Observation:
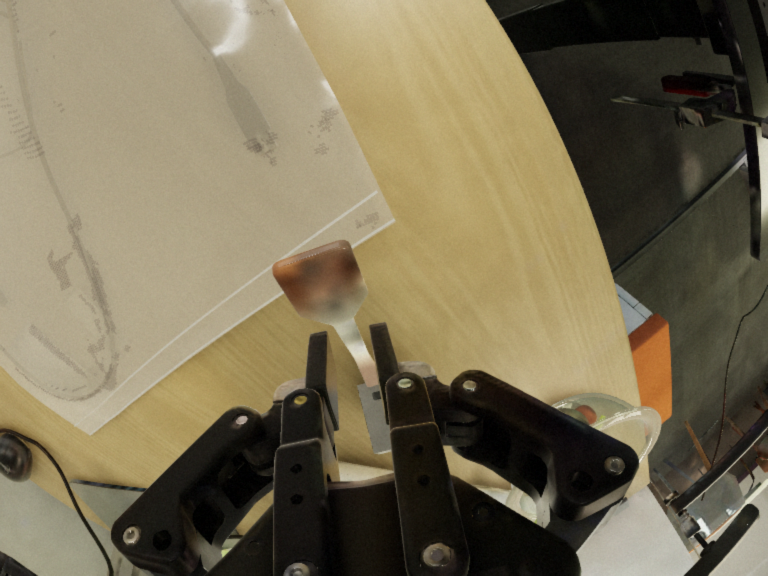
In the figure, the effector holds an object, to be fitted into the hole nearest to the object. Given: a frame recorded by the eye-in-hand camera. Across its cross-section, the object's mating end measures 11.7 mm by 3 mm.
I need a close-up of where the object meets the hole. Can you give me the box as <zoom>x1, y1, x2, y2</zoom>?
<zoom>330, 360, 430, 460</zoom>
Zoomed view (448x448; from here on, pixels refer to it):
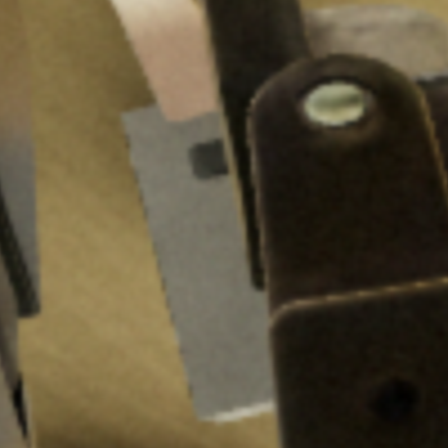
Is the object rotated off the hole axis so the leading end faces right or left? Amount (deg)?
0 degrees
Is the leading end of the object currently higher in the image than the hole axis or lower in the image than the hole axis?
higher
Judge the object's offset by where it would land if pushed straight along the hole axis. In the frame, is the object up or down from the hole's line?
It's up from the line in the frame.
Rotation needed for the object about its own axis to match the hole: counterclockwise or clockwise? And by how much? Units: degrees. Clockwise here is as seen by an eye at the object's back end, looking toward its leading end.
clockwise, 4 degrees
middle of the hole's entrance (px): [236, 152]
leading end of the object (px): [207, 103]
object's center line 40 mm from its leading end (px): [164, 26]
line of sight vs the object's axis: 14 degrees
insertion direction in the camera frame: [0.11, 0.43, 0.90]
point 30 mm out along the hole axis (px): [212, 115]
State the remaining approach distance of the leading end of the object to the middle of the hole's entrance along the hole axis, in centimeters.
Unclear when looking along the axis: about 1.80 to 4.50 cm. A look from the side would help.
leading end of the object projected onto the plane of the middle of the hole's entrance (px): [231, 140]
